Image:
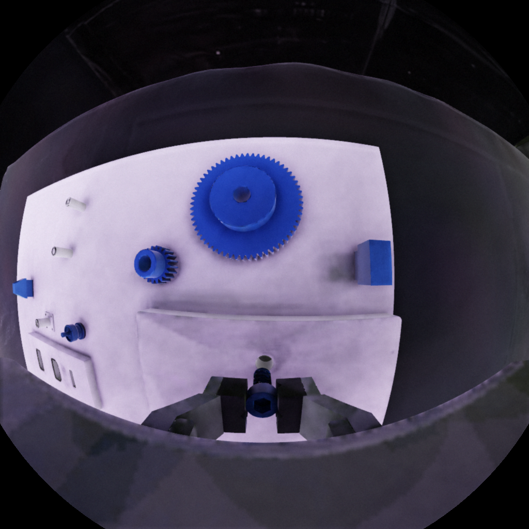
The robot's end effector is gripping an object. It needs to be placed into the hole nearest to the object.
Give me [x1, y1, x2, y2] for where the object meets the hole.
[220, 330, 320, 430]
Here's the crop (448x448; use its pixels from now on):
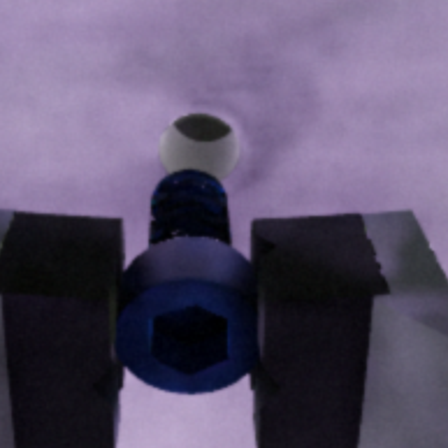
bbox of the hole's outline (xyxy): [159, 114, 239, 184]
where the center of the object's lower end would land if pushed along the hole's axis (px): (192, 177)
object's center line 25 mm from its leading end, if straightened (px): (171, 321)
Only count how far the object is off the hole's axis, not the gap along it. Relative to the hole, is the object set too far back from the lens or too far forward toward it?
Too far back from the lens, 3.6 mm.
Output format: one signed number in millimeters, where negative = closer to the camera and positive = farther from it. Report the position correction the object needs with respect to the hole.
-3.6
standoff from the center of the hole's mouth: 6.1 mm
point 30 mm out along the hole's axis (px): (181, 281)
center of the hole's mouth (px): (199, 150)
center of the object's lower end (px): (189, 199)
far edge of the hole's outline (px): (194, 185)
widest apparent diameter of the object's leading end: 77 px
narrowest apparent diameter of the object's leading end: 65 px
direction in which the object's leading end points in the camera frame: [0.00, 0.05, 1.00]
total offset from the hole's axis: 3.6 mm
